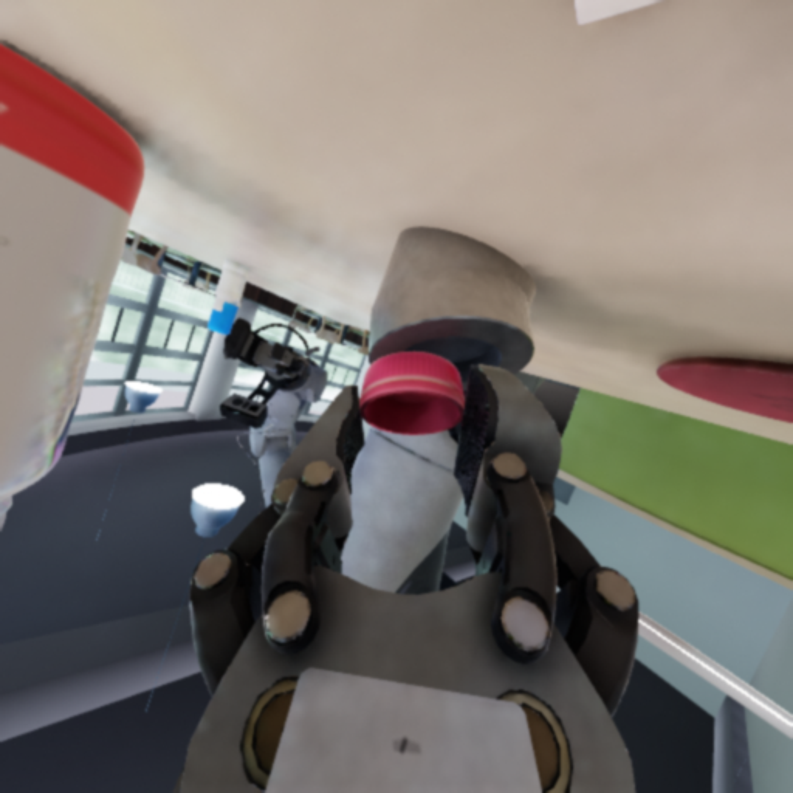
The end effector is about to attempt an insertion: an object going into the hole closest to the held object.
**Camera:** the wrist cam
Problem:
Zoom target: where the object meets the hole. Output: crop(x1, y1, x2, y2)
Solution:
crop(270, 220, 580, 530)
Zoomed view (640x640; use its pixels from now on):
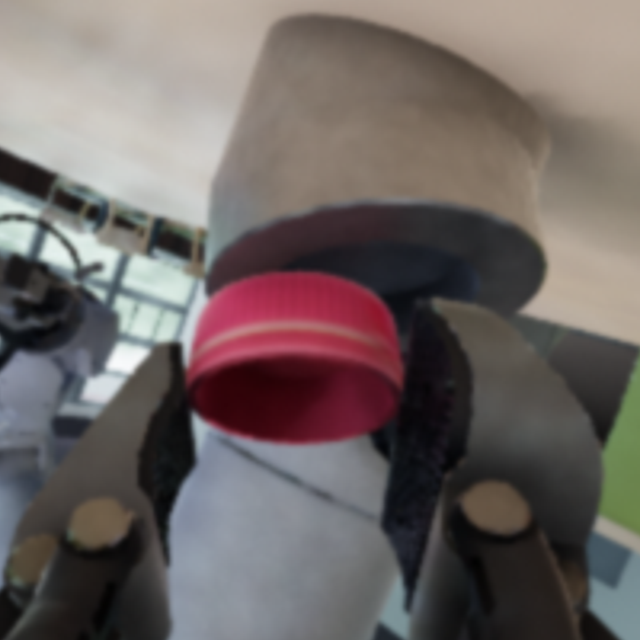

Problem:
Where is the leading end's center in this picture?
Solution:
(294, 325)

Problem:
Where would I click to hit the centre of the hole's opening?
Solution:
(369, 296)

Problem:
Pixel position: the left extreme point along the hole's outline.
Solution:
(264, 299)

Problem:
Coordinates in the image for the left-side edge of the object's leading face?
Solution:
(199, 327)

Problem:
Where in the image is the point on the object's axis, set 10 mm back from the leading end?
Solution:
(294, 369)

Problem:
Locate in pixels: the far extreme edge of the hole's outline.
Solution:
(365, 337)

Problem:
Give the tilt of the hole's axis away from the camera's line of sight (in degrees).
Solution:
64

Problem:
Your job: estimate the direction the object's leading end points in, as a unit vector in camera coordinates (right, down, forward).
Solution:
[0.04, -0.88, 0.48]

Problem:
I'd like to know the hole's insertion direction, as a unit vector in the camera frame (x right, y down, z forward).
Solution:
[0.02, -0.94, 0.35]

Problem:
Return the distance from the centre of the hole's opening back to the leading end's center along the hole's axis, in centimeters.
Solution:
0.48

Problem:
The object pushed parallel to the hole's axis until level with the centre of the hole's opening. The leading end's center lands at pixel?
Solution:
(295, 304)

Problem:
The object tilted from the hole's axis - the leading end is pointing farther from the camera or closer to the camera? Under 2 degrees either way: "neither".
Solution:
farther

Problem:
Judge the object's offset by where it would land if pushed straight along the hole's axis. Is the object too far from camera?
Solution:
Yes

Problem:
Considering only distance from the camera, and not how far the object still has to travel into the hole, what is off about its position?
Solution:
It is too far from the camera
